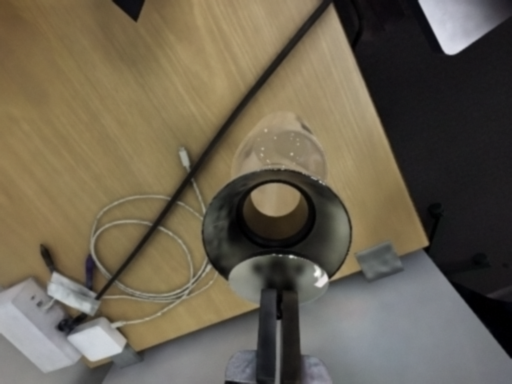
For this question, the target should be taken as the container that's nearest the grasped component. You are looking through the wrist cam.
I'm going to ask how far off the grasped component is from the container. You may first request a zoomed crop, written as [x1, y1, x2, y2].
[120, 120, 380, 380]
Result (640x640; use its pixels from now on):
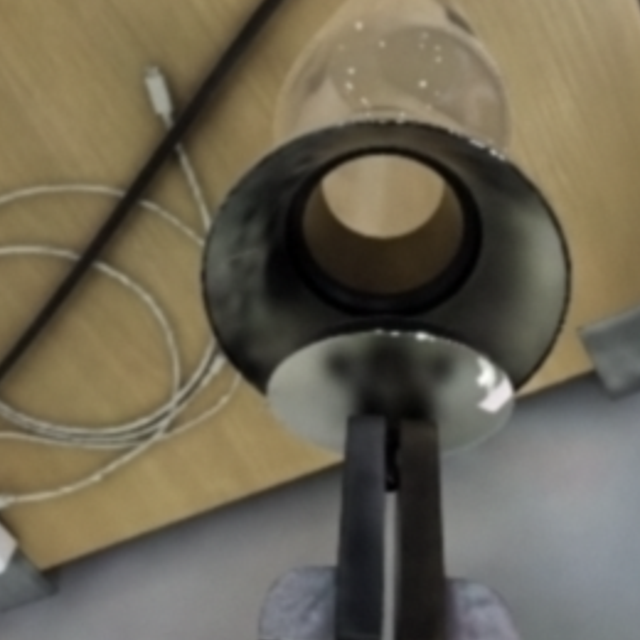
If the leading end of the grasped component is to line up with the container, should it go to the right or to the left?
left
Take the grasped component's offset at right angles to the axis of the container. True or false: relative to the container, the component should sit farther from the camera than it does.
False
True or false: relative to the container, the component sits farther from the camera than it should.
True
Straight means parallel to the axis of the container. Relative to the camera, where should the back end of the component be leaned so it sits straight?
Toward the camera
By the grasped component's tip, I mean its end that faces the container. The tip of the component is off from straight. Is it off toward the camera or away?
toward
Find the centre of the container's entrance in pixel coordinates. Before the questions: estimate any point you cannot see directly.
[384, 294]
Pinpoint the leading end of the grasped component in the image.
[388, 373]
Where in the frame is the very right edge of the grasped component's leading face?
[492, 375]
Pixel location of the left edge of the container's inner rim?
[210, 287]
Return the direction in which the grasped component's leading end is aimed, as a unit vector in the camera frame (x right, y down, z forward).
[0.05, -0.67, 0.74]
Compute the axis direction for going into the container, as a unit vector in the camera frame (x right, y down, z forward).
[0.08, -0.39, 0.92]
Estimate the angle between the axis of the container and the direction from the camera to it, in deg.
33 degrees
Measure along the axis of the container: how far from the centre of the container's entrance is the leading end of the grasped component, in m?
0.0103 m
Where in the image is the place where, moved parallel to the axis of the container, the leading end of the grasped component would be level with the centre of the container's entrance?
[389, 344]
